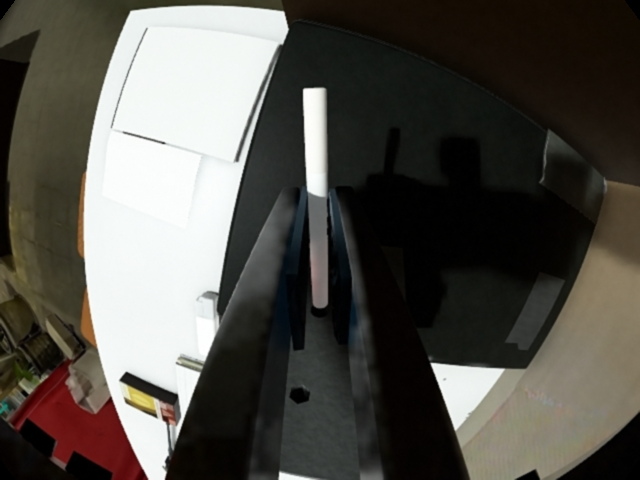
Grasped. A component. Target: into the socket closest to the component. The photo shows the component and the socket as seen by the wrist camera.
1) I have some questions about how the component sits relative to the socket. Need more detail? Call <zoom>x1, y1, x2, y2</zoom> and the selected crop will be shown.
<zoom>270, 250, 370, 350</zoom>
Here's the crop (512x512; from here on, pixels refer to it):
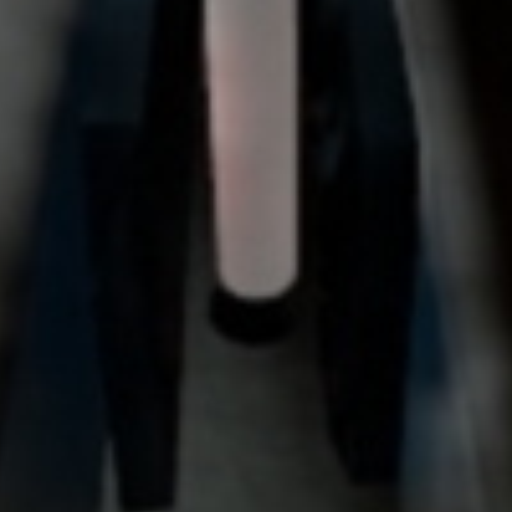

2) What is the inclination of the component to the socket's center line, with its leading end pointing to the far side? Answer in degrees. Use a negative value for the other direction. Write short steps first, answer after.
If it were straight, the component would be seen about 38° from end-on
It's seen about 42° from end-on
Its tail end leans 42 - 38 = 4° to the far side, so its leading end points to the near side
Answer: -4

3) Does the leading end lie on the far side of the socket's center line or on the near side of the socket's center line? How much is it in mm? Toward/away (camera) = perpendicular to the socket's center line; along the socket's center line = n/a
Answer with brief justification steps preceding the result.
Leading end at (258, 273), socket at (254, 308)
Gap along the axis ≈ 2.3 mm
Pushed straight in, it lands at (258, 288)
Its miss has a component of 19.3 px to the far side
Scale that way ≈ 8.87 px/mm
Offset = 19.3 / 8.87 = 2.2 mm
Answer: far side, 2.2 mm

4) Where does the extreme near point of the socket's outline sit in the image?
(255, 346)

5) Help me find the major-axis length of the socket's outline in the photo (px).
95 px

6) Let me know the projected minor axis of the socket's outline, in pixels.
75 px

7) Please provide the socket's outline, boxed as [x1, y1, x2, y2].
[207, 271, 302, 346]

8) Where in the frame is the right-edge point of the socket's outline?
(302, 307)

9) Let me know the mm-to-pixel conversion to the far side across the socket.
9.0

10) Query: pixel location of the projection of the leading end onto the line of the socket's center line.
(254, 292)
